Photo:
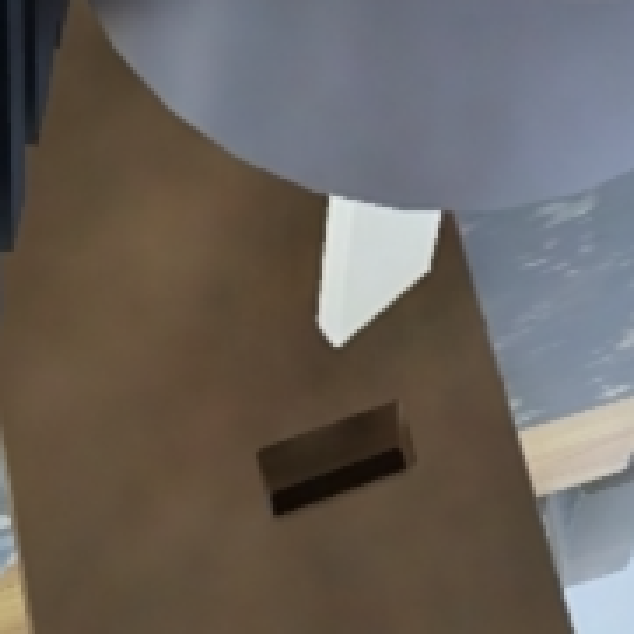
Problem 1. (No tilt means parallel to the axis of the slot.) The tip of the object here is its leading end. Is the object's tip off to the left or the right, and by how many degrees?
The left, 3°

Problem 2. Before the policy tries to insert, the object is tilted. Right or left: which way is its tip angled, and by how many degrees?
Left, 3 degrees

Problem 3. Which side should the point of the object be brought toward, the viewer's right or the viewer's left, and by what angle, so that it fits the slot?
The viewer's right, 3°

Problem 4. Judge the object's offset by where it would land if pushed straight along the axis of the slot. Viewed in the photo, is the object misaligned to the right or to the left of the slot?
Right

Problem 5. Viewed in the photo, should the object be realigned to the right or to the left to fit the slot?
Left

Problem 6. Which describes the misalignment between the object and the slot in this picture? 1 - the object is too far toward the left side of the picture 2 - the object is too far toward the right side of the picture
2

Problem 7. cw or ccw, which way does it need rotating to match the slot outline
cw

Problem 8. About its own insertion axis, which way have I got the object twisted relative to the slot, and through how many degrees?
Counterclockwise, through 22 degrees.

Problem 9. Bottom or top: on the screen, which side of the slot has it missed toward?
top

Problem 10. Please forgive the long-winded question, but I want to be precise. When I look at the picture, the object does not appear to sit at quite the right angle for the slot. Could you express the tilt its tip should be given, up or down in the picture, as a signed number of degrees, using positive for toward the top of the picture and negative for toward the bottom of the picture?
+4°

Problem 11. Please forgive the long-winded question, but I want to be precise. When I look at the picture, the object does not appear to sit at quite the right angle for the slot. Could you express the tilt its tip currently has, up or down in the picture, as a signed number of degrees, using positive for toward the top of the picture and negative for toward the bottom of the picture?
-4°
